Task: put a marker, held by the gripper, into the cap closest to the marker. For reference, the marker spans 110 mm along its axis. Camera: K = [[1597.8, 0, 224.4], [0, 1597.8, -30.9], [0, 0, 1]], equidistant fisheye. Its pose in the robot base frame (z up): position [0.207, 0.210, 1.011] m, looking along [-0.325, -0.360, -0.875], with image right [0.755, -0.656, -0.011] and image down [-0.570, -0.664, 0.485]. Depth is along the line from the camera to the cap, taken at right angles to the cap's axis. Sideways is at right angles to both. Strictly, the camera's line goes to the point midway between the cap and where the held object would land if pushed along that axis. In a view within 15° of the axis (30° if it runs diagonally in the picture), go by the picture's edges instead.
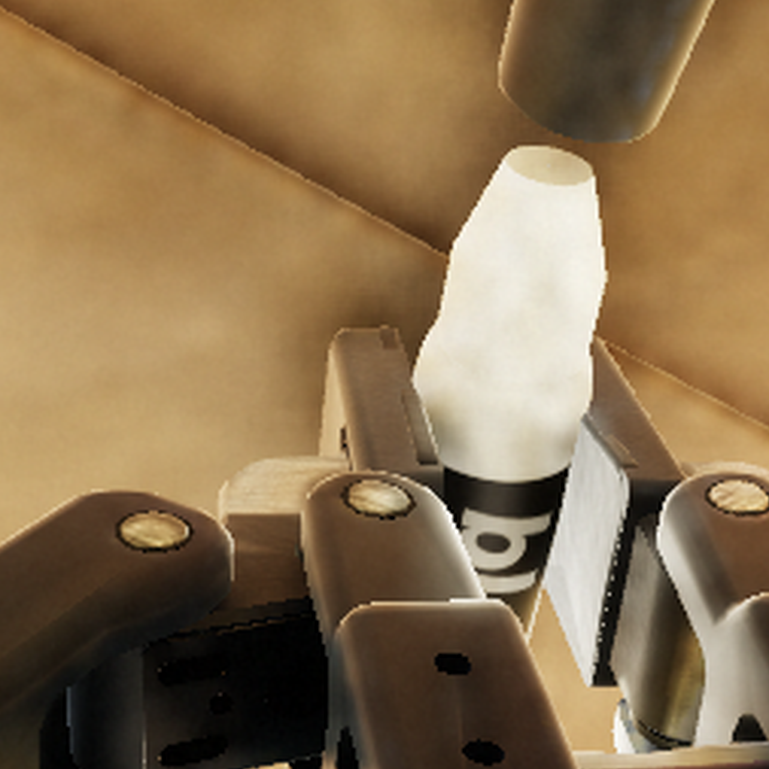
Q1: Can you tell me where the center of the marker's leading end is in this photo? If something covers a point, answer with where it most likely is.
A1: (549, 165)
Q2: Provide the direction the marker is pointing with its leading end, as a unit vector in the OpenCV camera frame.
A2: [0.10, -0.94, -0.32]
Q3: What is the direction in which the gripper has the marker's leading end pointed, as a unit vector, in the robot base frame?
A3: [0.72, 0.67, -0.18]
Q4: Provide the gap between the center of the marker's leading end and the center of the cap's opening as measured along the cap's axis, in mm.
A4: 5.1
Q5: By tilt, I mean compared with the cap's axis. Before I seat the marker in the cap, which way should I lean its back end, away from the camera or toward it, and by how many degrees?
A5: Away from the camera, by 8.0 degrees.
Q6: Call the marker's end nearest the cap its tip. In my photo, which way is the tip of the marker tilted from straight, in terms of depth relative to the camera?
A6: Away from the camera
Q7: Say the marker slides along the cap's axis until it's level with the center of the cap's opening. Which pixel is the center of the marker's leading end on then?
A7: (565, 119)
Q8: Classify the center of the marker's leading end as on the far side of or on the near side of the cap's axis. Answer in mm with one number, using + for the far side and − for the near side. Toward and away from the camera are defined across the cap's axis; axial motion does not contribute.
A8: -5.0
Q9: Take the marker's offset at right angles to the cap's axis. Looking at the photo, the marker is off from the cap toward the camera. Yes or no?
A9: Yes
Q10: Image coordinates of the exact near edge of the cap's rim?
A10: (564, 133)
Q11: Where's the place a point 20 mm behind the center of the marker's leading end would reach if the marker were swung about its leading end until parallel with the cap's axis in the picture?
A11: (489, 331)
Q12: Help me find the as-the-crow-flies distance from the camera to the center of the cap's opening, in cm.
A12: 14.5 cm
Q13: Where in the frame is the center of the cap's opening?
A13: (578, 93)
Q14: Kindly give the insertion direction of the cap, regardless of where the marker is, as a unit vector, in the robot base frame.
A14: [0.78, 0.63, 0.00]
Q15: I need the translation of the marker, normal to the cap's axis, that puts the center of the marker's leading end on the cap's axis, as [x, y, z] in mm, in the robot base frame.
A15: [1.3, -1.6, -4.6]
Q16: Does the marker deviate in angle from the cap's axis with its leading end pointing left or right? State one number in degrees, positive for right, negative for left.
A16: -7.4
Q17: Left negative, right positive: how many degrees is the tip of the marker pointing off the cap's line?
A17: -7.4°
